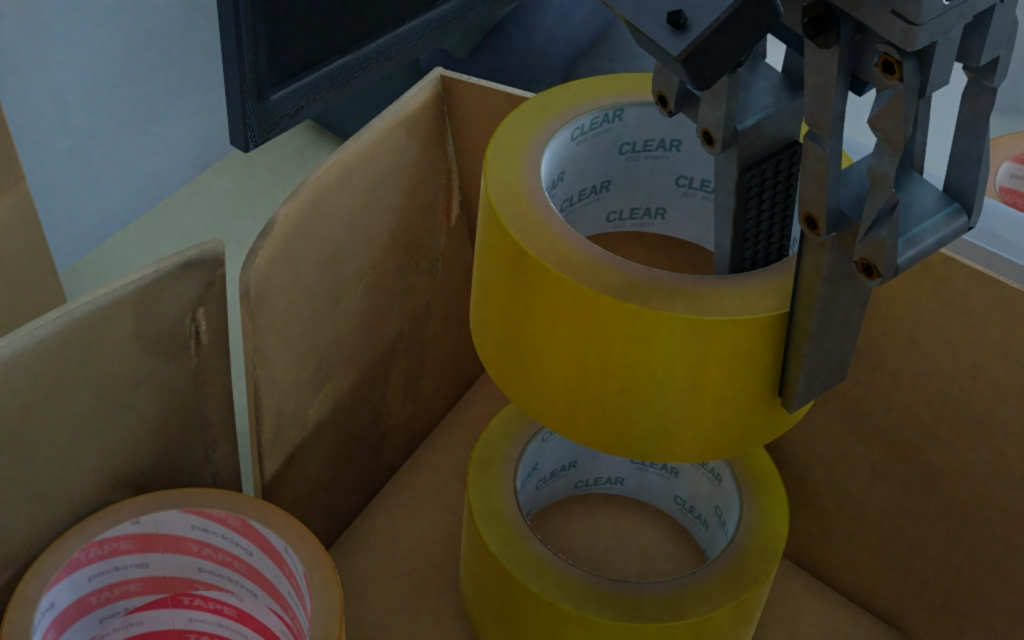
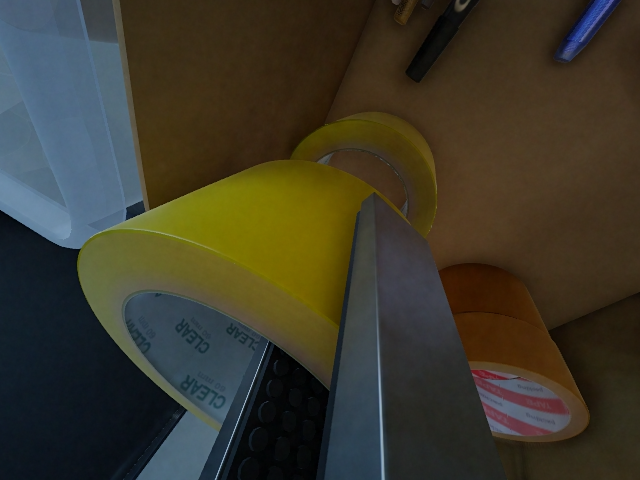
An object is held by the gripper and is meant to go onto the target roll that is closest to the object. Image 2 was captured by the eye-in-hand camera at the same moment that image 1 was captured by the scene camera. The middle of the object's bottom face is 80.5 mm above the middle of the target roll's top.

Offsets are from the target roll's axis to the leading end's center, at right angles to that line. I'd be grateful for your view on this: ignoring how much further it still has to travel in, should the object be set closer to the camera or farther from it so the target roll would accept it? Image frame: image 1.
closer
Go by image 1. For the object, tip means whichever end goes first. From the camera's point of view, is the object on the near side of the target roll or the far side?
The far side.
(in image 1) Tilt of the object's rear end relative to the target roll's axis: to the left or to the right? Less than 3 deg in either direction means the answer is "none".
none
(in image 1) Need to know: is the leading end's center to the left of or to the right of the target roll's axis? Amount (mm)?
left, 5.1 mm
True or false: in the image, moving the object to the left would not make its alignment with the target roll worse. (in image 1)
False
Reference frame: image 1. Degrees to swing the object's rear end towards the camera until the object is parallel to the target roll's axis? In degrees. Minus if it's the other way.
-1
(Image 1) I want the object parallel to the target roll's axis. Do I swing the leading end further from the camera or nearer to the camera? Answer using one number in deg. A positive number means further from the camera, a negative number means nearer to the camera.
-1
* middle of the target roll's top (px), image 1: (628,487)
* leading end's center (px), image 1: (647,325)
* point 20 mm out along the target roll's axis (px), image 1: (635,452)
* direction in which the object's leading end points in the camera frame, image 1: [-0.09, 0.72, 0.69]
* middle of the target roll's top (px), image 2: (350,206)
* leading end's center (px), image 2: (306,275)
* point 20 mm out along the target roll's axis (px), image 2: (342,217)
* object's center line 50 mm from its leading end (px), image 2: (250,363)
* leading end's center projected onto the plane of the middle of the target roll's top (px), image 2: (348,212)
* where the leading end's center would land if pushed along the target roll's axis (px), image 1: (615,481)
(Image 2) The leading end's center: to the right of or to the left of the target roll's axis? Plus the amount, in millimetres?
left, 1.5 mm
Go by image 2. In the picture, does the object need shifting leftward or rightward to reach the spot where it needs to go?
It needs shifting rightward.
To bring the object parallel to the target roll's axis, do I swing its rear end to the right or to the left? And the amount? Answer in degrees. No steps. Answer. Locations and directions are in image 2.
left, 1 deg
